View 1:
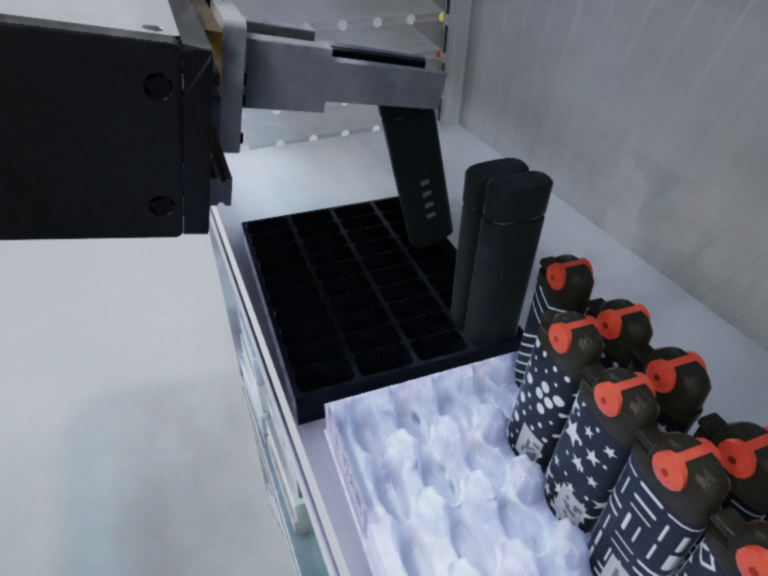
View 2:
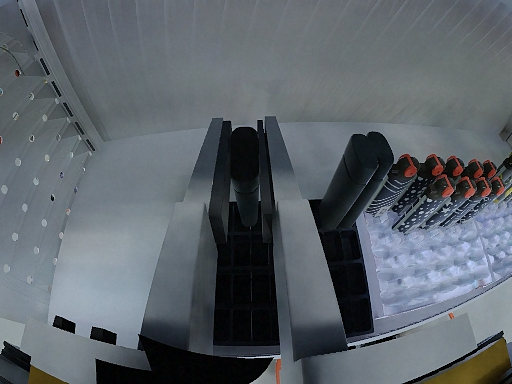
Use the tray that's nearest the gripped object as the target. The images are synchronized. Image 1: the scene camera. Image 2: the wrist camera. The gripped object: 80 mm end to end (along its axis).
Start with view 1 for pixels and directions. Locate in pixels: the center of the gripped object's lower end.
(431, 237)
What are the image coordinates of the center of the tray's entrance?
(425, 244)
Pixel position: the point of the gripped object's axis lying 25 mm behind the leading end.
(423, 195)
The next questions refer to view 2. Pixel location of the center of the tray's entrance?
(250, 217)
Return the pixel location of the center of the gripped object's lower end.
(249, 210)
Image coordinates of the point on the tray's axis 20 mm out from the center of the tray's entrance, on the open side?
(249, 201)
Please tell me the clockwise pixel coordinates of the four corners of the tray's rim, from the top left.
(183, 204), (318, 201), (323, 229), (179, 232)
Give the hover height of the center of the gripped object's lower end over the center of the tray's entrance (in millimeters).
3.5 mm
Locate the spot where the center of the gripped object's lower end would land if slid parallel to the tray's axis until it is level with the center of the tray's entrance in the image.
(249, 213)
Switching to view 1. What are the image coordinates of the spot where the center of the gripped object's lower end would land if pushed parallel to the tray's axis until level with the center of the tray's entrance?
(431, 243)
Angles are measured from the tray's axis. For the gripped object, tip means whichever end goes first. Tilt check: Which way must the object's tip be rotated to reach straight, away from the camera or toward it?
The tip must be rotated 8° toward the camera.
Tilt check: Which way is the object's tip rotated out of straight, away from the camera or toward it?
The tip is rotated 8° away from the camera.
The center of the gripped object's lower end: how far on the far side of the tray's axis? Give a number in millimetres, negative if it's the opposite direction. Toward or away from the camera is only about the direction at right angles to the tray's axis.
1.9
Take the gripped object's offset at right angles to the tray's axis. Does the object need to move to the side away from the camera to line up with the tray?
No
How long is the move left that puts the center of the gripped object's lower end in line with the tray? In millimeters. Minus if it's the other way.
2.5
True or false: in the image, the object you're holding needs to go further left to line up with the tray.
True
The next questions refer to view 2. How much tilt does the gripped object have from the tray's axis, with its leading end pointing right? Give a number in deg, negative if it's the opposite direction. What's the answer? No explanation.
0
